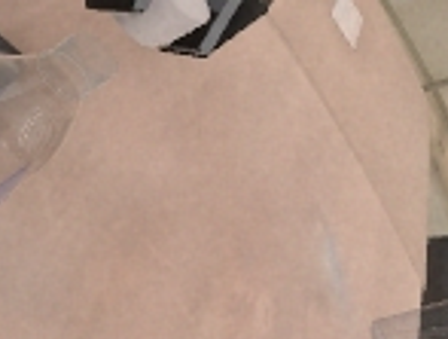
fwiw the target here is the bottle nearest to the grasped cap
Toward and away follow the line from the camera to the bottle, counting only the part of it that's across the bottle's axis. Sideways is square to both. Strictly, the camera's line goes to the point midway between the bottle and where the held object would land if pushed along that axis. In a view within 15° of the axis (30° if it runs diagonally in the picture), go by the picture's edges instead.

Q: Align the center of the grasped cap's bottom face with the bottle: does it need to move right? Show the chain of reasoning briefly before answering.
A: Leading end at (133, 20), bottle at (93, 56)
Gap along the axis ≈ 24.4 mm
Pushed straight on, it lands at (86, 49)
Its miss has a component of 8.7 px left
Scale that way ≈ 2.26 px/mm
Offset = 8.7 / 2.26 = 3.8 mm
So: yes
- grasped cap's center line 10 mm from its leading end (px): (154, 7)
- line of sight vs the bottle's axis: 63 degrees
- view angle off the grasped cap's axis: 67 degrees
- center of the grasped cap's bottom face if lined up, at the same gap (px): (140, 26)
